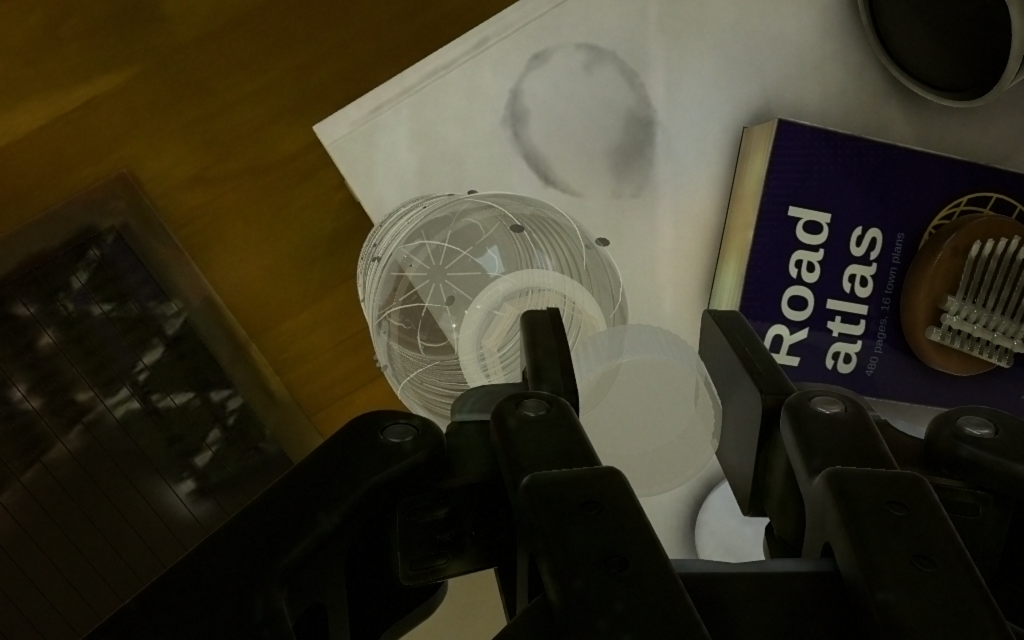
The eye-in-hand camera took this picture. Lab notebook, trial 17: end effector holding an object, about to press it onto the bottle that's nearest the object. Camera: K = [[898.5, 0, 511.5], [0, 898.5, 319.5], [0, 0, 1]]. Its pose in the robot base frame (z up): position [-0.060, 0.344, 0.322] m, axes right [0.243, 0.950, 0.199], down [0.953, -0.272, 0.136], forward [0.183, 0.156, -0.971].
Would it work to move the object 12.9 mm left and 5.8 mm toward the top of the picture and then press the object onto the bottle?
No. Tilt the object's back end 10 deg right and 14 deg toward the top of the picture, pivoting on its leading end. Then make that move, and push it straight on.
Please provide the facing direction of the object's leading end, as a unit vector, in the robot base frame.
[-0.20, 0.23, -0.95]
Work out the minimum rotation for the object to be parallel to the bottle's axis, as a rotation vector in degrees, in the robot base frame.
[-13, -12, 0]
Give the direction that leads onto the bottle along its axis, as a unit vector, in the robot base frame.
[0.00, 0.00, -1.00]
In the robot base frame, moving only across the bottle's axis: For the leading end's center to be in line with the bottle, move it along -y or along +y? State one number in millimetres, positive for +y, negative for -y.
-11.1
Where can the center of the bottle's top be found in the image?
(549, 356)
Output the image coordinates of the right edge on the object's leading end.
(708, 397)
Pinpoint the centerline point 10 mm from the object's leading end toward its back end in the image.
(639, 420)
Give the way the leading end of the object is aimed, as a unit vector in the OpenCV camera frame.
[-0.02, -0.38, 0.92]
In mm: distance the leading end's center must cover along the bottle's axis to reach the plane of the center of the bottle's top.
11.4 mm
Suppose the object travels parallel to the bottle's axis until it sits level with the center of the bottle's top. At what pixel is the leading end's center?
(612, 382)
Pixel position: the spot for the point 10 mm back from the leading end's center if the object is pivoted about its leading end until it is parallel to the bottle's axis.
(649, 407)
